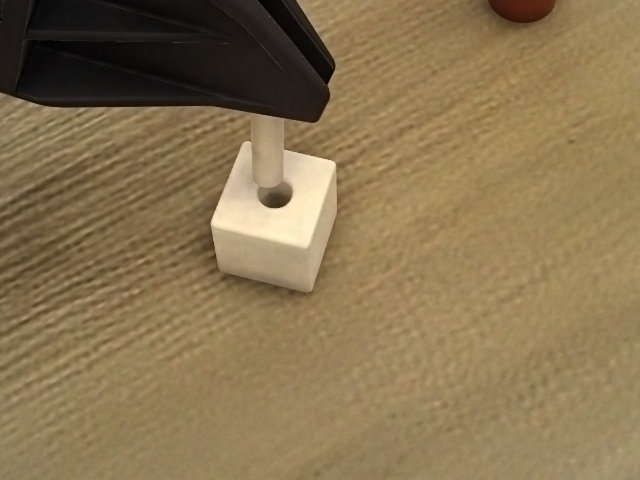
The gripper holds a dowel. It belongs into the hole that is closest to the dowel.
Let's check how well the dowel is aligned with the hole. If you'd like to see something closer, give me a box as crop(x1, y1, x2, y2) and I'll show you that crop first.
crop(200, 100, 340, 240)
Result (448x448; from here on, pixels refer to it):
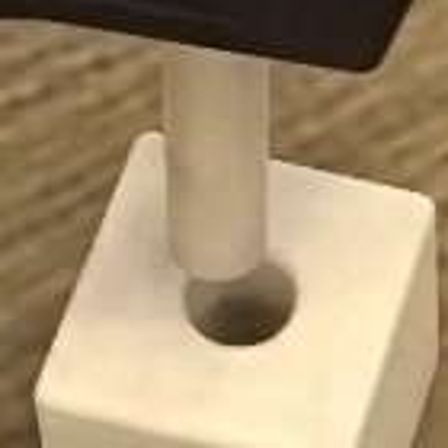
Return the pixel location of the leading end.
(217, 243)
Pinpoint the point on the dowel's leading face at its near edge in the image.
(221, 283)
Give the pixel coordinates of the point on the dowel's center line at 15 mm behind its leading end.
(216, 135)
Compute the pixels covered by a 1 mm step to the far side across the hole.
9.5
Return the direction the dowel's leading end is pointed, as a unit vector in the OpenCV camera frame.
[-0.03, 0.58, 0.82]
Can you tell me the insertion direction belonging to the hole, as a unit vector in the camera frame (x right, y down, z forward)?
[0.02, 0.50, 0.87]
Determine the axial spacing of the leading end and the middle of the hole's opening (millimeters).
3
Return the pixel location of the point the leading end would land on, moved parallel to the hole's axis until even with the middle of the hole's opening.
(218, 259)
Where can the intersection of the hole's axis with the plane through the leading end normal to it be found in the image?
(238, 278)
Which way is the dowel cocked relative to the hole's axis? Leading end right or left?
Left
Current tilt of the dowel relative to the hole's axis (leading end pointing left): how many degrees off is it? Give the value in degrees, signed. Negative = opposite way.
3
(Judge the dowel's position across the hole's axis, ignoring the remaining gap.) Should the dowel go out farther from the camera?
No
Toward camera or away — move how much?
4 mm toward the camera.
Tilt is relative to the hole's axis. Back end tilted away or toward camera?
away
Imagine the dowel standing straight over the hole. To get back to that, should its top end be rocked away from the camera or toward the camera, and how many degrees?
Toward the camera, 5 degrees.
